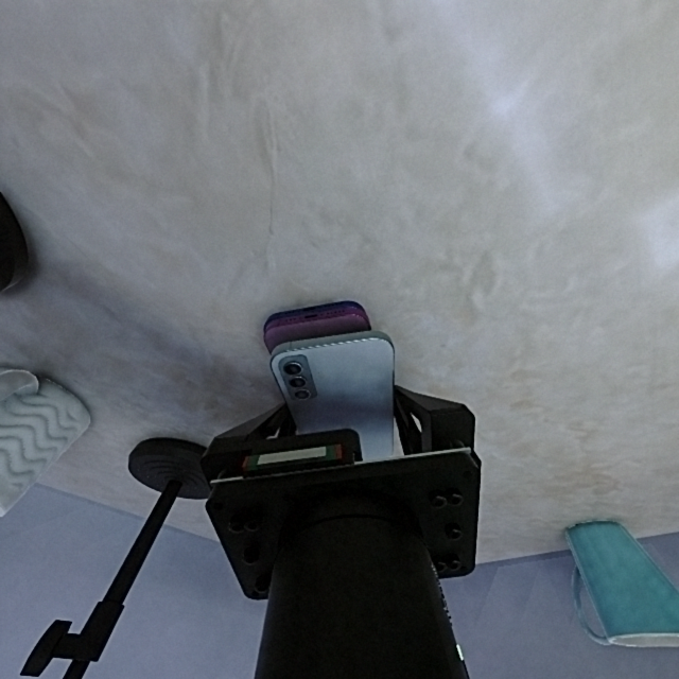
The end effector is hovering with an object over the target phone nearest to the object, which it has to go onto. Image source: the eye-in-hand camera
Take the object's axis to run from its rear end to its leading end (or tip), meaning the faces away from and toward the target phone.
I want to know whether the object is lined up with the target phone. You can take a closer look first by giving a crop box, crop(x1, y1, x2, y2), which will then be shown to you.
crop(220, 230, 490, 500)
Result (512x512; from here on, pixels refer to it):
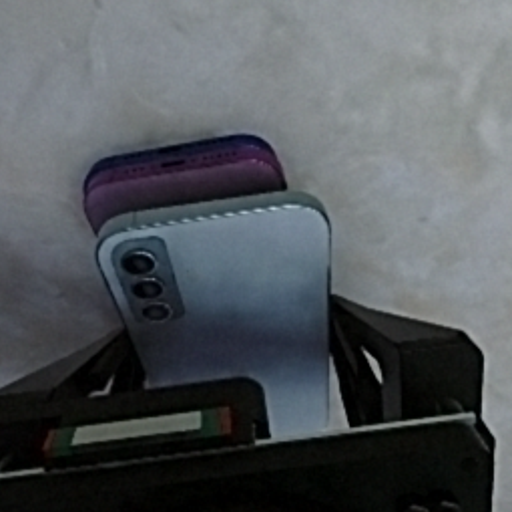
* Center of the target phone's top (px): (221, 319)
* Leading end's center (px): (234, 342)
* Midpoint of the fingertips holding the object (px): (232, 322)
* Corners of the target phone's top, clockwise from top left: (69, 187), (279, 151), (328, 412), (186, 422)
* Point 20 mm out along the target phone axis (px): (218, 360)
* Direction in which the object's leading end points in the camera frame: [-0.07, -0.65, 0.75]
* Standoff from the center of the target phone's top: 11.7 mm
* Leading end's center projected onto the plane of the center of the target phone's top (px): (235, 318)
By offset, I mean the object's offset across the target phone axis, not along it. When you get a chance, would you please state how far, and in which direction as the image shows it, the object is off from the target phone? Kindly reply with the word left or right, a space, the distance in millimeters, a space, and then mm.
right 5.7 mm
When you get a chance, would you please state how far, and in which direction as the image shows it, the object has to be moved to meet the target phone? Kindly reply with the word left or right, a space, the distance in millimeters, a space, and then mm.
left 5.7 mm
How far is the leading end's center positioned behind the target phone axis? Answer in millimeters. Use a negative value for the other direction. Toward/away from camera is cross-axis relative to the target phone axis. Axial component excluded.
-1.1
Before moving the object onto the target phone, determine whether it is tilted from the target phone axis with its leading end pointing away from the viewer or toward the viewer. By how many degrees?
4° toward
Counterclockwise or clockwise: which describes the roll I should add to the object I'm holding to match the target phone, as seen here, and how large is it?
Counterclockwise, 6°.
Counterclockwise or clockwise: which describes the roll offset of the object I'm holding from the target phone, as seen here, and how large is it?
Clockwise, 6°.
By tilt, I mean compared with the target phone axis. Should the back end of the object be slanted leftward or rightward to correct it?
It should be slanted leftward.
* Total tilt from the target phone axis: 8°
